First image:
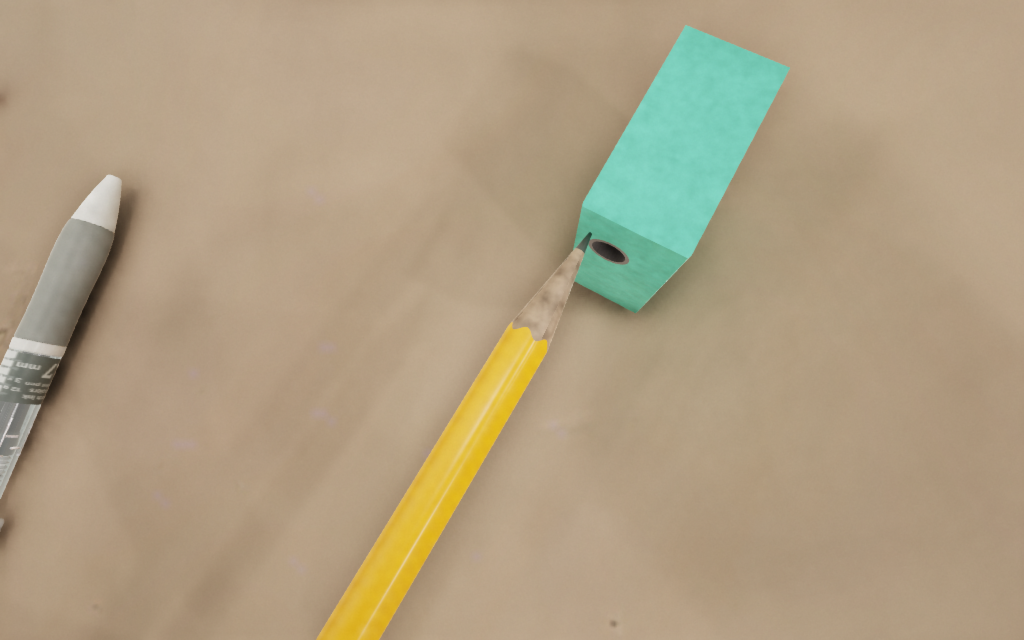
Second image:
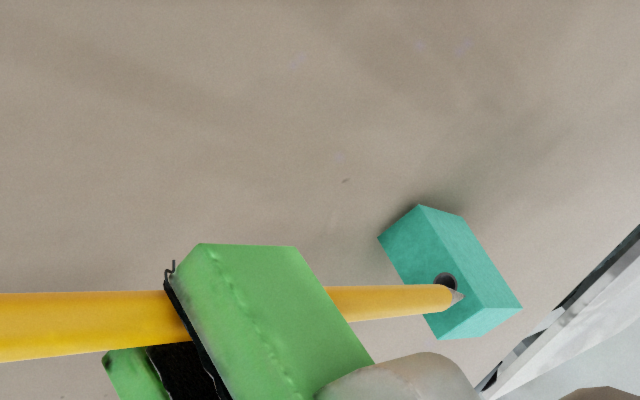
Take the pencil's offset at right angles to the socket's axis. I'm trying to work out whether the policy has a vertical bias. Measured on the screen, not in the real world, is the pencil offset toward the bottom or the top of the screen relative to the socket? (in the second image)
Bottom
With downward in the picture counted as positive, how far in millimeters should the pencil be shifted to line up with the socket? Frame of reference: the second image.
-2.7 mm
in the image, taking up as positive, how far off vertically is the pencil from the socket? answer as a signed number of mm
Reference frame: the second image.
-2.7 mm
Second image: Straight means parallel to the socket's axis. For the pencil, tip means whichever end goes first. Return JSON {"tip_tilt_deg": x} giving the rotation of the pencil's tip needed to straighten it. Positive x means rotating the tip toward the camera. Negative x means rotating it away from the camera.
{"tip_tilt_deg": 2.6}
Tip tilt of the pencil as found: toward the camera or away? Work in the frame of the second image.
As found, the tip is tilted 2.6° away from the camera.
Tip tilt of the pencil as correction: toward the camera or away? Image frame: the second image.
As correction, the tip should be tilted 2.6° toward the camera.
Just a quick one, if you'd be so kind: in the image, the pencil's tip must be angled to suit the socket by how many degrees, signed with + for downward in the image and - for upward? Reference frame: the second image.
+2.2°
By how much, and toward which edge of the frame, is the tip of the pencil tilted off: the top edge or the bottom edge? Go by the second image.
2.2° toward the top edge
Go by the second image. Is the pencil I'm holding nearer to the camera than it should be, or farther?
It's nearer than it should be.
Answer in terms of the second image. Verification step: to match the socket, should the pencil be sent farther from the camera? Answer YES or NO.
YES
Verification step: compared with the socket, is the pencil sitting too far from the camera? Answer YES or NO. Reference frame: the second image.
NO
